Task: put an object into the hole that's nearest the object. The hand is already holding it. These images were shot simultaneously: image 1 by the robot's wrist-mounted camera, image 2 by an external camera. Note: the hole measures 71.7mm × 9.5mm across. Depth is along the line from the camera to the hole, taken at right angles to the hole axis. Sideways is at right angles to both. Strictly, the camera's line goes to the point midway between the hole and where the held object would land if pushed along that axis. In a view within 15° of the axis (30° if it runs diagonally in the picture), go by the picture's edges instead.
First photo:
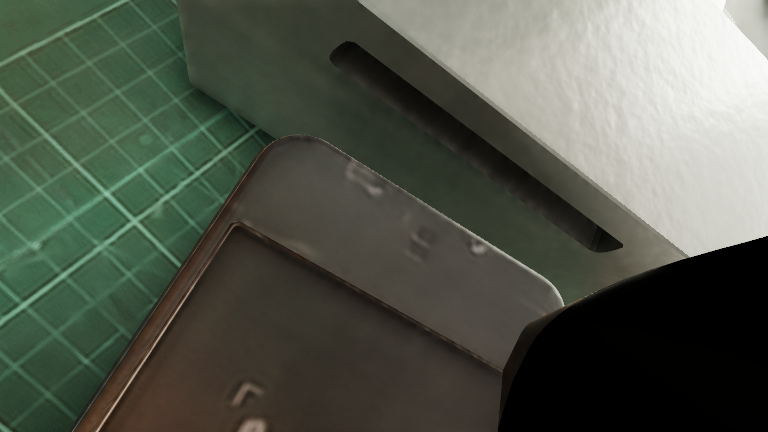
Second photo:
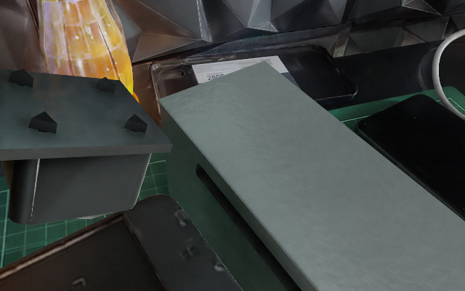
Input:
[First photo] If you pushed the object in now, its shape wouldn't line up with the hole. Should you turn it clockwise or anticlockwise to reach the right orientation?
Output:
Turn it clockwise.
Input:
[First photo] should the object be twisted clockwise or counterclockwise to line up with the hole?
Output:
clockwise
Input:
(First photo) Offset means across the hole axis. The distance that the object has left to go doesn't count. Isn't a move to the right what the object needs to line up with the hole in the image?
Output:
Yes
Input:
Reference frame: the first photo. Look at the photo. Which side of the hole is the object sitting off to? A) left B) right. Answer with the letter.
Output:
A
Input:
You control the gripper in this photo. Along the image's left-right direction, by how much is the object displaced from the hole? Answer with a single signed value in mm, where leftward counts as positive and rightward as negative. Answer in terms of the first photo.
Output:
+4.6 mm
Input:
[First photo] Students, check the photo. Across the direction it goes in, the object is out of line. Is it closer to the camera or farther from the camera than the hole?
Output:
Farther
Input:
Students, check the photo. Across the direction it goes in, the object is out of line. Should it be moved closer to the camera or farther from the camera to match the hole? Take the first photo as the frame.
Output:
Closer
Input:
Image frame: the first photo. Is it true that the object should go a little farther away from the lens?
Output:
No
